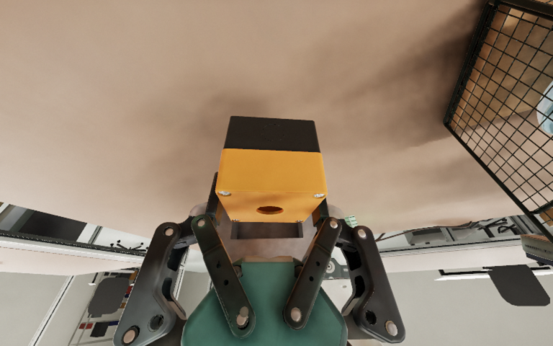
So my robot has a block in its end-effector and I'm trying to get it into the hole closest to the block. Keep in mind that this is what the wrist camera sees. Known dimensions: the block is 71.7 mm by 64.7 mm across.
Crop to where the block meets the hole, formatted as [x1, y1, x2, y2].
[170, 60, 360, 250]
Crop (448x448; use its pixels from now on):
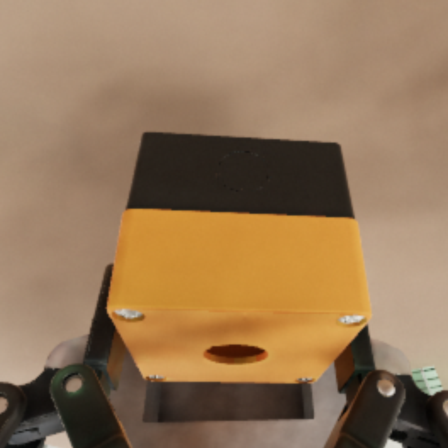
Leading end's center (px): (232, 312)
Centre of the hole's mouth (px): (229, 347)
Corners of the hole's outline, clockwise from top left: (158, 288), (301, 286), (315, 419), (141, 422)
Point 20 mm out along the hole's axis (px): (227, 329)
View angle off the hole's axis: 25°
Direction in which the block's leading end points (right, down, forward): [-0.08, 0.49, 0.87]
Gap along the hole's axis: 23.7 mm
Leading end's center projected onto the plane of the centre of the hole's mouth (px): (233, 335)
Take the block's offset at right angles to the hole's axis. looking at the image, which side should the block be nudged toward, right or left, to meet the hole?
left
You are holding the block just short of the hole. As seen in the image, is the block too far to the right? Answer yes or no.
Yes
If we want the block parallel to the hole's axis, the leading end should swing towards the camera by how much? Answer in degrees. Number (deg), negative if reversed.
6
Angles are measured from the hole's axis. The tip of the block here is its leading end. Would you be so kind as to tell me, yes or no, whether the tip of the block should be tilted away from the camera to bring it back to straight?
No
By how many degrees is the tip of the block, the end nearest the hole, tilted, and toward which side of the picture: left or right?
4° to the left
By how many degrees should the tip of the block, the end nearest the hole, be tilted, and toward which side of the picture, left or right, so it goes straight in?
4° to the right
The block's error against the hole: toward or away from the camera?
Away
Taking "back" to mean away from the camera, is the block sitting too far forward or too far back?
too far back
